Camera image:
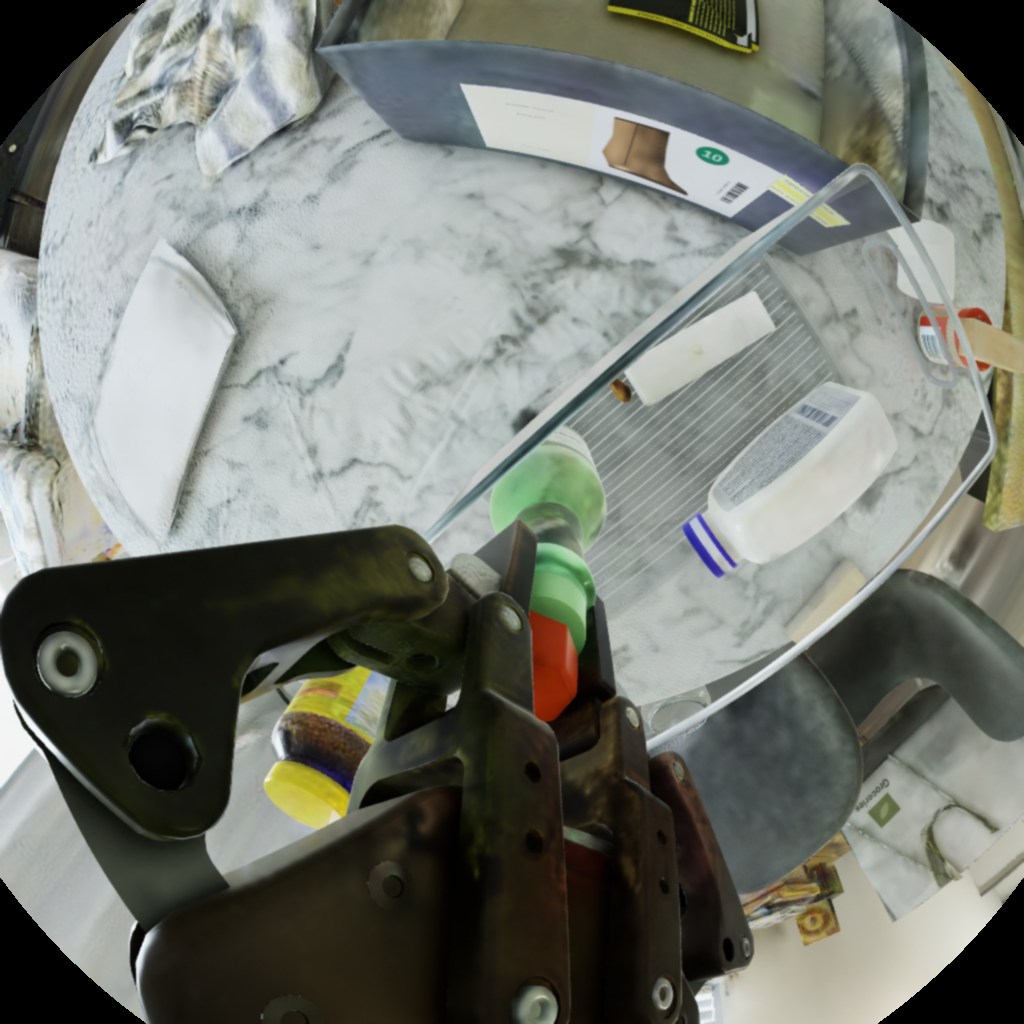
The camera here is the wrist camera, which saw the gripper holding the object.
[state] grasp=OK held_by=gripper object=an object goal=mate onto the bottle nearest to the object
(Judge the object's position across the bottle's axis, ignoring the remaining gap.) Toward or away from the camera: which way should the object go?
Toward the camera
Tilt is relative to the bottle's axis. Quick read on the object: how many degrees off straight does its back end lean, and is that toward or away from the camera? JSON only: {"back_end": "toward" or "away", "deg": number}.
{"back_end": "away", "deg": 6}
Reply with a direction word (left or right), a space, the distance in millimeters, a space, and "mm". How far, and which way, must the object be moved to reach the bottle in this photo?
right 2.8 mm
